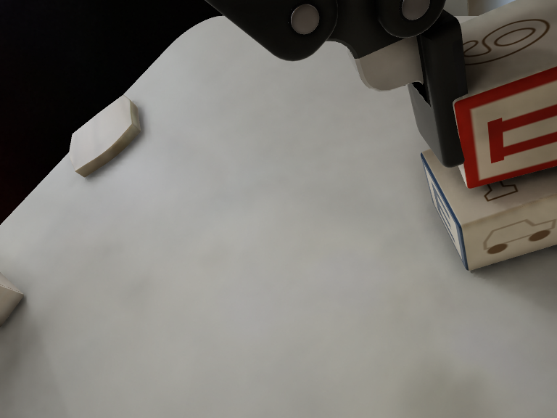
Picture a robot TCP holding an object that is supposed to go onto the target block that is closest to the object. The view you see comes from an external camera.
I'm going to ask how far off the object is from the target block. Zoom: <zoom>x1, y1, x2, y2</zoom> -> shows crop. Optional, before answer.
<zoom>257, 10, 557, 310</zoom>
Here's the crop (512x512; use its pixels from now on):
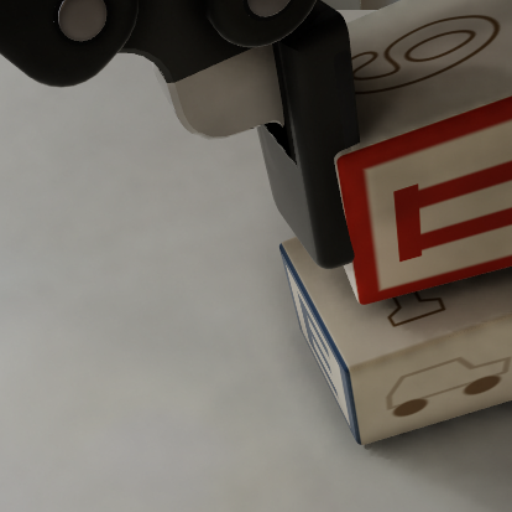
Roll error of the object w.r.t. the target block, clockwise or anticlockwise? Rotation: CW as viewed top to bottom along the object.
clockwise
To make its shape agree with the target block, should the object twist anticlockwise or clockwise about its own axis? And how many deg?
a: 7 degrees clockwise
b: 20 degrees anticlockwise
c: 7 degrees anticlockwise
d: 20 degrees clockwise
c
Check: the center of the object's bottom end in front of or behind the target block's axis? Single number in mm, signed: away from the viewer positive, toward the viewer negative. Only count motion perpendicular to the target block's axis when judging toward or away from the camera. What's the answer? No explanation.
8.6
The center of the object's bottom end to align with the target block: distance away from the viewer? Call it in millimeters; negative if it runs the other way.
-8.6
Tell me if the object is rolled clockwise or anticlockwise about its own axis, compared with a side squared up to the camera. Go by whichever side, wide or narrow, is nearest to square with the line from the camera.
anticlockwise
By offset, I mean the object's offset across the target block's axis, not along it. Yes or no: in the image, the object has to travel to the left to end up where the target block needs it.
Yes
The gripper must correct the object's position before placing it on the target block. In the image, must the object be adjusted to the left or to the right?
To the left
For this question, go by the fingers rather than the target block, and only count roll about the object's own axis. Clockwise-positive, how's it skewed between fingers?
+8°
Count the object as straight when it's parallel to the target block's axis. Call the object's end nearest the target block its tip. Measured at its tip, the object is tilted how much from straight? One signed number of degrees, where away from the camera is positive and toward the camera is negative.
-5°
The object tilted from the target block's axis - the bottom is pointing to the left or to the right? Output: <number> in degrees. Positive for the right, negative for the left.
2
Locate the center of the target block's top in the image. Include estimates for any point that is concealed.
(401, 266)
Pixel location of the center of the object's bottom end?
(432, 215)
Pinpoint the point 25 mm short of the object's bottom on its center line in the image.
(427, 82)
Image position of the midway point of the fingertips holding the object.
(431, 190)
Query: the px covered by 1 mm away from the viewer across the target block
4.9
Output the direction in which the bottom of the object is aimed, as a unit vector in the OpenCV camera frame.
[0.45, 0.58, 0.67]
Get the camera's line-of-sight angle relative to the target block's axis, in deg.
37 degrees
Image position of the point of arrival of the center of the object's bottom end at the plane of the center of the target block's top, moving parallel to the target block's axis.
(431, 222)
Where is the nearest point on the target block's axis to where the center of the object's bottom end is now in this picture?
(401, 259)
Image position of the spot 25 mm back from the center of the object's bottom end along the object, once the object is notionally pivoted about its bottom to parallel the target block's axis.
(435, 90)
